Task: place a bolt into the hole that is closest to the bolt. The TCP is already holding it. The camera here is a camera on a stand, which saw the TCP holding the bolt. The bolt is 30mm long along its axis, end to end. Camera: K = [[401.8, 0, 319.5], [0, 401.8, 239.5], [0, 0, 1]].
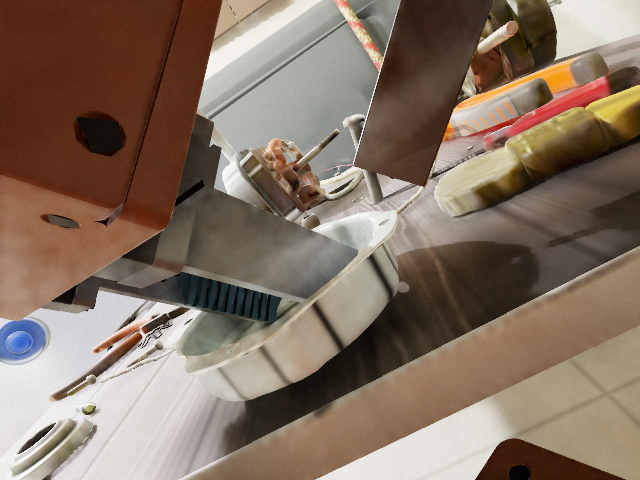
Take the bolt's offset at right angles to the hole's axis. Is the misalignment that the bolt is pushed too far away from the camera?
Yes

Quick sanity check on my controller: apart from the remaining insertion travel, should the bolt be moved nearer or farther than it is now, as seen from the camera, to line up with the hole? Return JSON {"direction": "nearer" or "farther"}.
{"direction": "nearer"}

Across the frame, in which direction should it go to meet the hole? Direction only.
left

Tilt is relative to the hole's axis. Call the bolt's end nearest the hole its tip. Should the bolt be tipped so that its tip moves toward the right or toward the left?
Its tip should move toward the right.

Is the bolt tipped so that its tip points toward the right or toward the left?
Its tip points toward the left.
